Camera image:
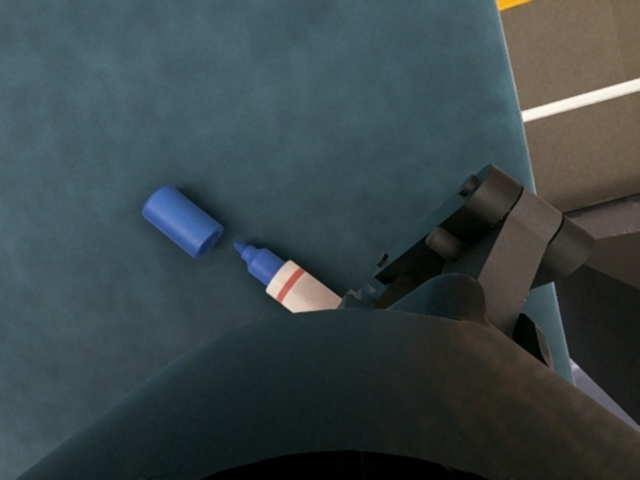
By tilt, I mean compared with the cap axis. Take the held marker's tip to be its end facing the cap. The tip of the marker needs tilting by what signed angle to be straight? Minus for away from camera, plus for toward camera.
+7°
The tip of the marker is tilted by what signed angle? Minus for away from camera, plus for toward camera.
-7°
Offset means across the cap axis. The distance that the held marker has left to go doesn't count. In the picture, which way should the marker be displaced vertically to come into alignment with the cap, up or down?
Down
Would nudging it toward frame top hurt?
Yes
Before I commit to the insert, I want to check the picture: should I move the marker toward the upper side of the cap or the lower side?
Move it toward the lower side in the picture.
